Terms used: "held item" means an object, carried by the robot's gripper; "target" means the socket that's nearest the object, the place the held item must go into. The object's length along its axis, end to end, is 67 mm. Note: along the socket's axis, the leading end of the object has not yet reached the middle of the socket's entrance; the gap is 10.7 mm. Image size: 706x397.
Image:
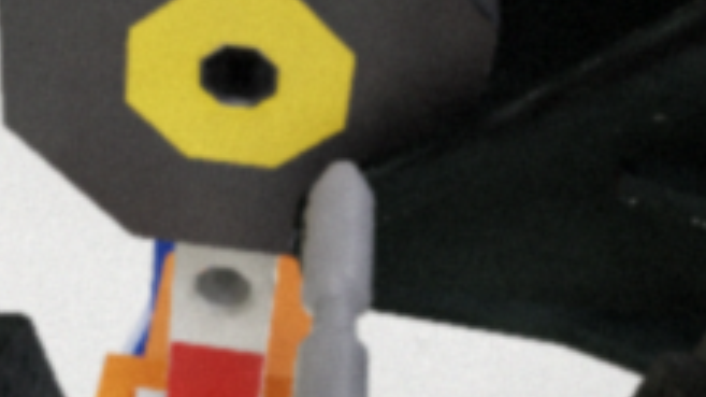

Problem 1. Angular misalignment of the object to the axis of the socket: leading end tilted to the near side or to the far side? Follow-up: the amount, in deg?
0°
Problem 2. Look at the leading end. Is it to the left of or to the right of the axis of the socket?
right
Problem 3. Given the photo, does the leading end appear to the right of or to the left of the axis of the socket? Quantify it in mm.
right, 10.9 mm
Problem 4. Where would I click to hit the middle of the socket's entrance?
(238, 78)
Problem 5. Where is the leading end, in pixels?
(343, 171)
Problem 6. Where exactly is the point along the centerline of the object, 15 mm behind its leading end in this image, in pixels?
(336, 289)
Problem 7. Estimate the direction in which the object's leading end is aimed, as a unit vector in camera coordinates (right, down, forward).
[0.09, -0.61, 0.79]
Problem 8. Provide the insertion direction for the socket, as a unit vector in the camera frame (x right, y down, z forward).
[0.10, -0.61, 0.79]
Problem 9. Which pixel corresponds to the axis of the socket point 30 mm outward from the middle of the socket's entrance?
(202, 305)
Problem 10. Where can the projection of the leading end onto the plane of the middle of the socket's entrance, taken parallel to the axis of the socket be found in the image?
(348, 97)
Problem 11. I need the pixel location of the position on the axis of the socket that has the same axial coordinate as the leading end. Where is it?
(227, 151)
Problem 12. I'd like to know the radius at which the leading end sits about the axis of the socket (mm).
11.0 mm
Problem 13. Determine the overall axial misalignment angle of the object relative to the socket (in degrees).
1°
